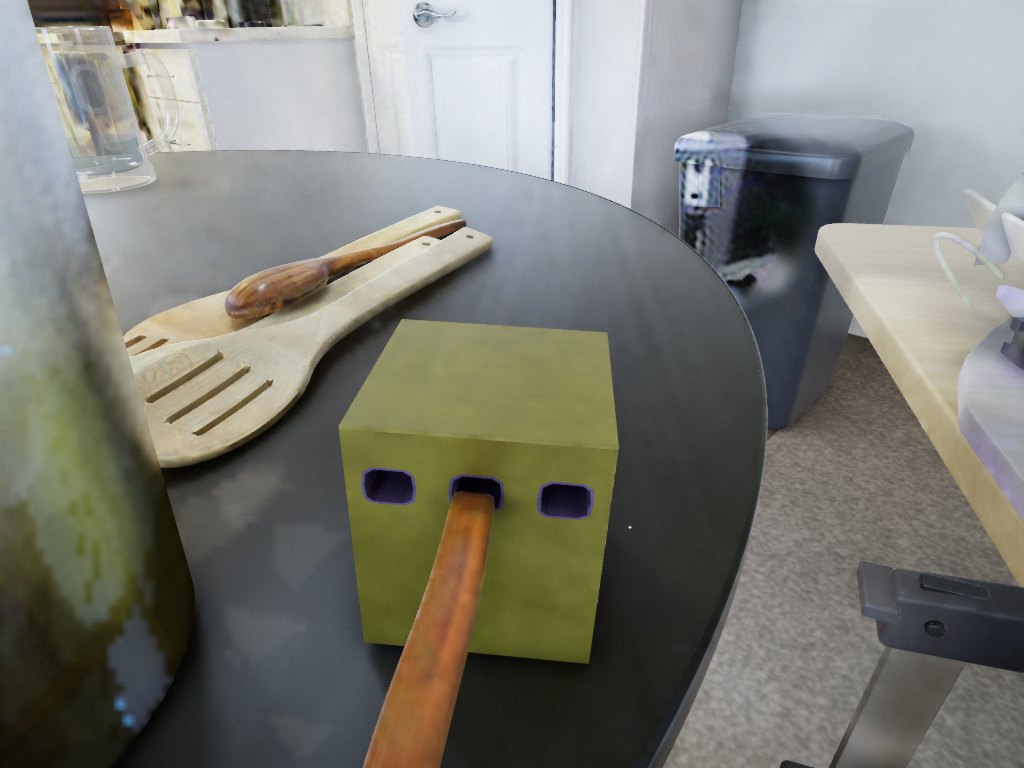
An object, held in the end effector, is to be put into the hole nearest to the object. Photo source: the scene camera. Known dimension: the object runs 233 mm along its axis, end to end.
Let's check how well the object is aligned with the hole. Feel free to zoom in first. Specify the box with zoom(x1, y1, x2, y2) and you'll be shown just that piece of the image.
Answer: zoom(350, 420, 600, 670)
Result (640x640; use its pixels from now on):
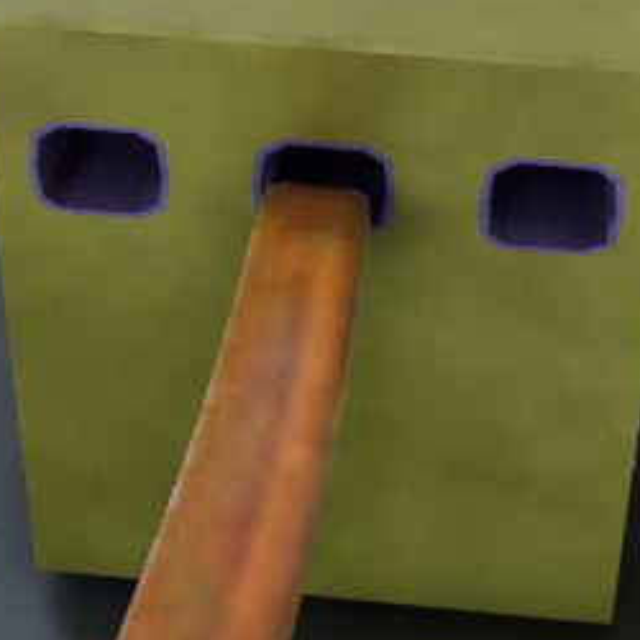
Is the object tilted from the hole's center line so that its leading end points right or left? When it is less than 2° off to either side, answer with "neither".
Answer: neither
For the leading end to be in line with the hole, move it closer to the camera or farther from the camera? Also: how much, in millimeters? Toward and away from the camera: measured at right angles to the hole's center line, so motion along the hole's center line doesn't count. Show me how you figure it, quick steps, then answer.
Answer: Leading end at [316, 212], hole at [323, 189]
Gap along the axis ≈ 0.6 mm
Pushed straight in, it lands at [317, 207]
Its miss has a component of 19.2 px farther from the camera
Scale that way ≈ 9.08 px/mm
Offset = 19.2 / 9.08 = 2.1 mm
=> closer, 2.1 mm
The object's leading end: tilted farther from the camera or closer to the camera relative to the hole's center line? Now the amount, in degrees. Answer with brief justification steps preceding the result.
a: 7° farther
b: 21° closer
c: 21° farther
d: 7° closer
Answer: If it were straight, the object would be seen about 40° from end-on
It's seen about 33° from end-on
Its rear end leans 40 - 33 = 7° closer to the camera, so its leading end points farther from the camera
=> a
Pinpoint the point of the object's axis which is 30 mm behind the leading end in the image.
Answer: [257, 446]
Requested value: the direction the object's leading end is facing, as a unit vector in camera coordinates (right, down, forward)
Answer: [0.08, -0.37, 0.93]
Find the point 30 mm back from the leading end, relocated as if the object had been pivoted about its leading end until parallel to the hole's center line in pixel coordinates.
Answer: [257, 489]
